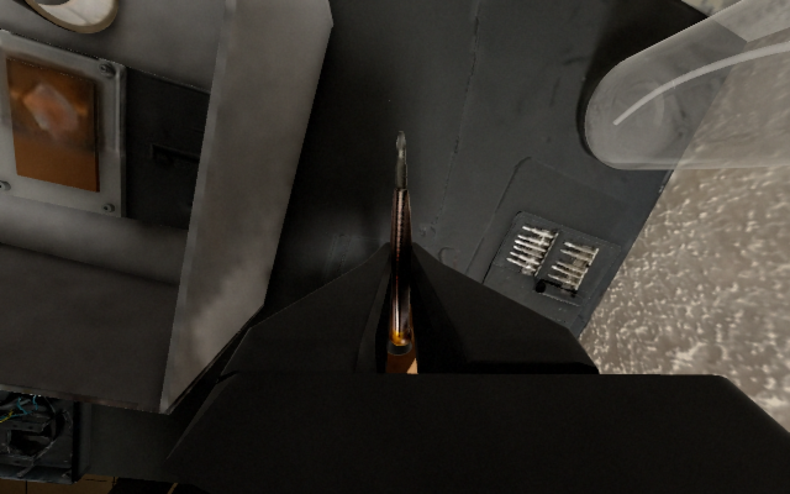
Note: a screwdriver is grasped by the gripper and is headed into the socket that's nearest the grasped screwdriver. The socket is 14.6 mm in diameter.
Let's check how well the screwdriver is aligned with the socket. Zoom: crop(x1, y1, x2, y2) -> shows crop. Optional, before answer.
crop(320, 210, 470, 360)
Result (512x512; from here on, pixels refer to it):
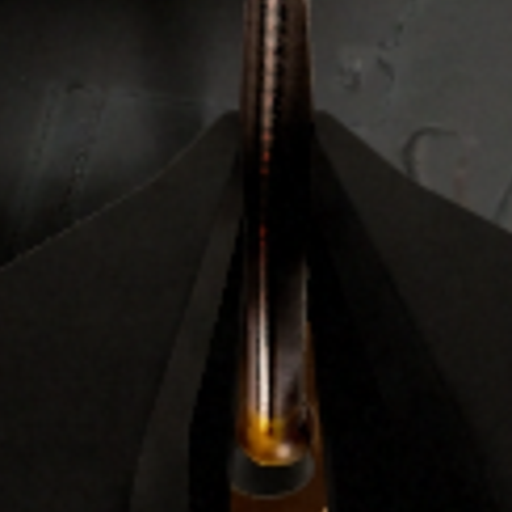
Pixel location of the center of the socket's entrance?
[266, 465]
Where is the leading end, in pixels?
[275, 434]
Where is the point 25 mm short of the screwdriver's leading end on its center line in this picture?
[276, 331]
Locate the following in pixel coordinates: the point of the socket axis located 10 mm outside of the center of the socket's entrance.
[266, 413]
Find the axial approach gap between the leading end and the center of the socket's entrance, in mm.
4.8 mm
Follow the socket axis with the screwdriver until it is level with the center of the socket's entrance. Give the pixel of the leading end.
[276, 459]
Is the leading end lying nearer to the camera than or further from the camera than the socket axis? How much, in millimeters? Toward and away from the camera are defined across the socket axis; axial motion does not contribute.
further, 1.7 mm
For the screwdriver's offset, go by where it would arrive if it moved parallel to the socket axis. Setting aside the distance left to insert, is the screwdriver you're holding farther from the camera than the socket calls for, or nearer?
Farther
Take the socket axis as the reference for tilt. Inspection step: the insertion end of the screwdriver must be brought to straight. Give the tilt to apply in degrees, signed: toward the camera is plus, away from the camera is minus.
19°
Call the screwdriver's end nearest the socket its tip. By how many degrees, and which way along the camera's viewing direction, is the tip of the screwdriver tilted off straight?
19° away from the camera
